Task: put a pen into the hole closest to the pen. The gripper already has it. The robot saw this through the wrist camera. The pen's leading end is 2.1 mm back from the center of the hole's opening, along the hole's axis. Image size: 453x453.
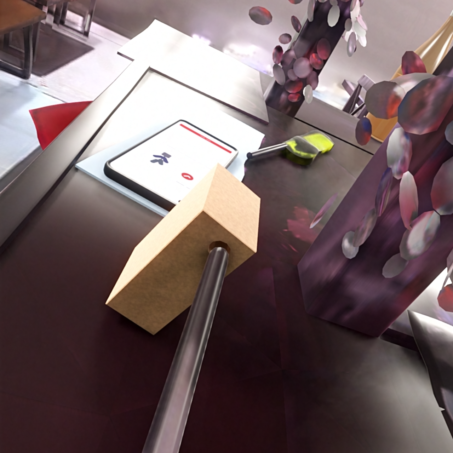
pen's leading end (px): [219, 253]
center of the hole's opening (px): [219, 250]
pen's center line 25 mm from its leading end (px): [207, 294]
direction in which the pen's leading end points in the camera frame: [0.17, -0.56, 0.81]
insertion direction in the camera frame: [0.11, -0.54, 0.84]
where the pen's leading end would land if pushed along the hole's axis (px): [220, 250]
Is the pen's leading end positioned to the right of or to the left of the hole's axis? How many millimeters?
right, 0.6 mm
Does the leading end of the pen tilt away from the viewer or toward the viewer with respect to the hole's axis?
toward
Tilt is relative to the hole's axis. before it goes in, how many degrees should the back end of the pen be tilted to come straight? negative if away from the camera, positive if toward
+2°
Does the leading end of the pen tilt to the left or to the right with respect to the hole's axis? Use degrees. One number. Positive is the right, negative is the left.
3
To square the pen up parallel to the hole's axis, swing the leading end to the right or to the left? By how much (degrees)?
left, 3 degrees
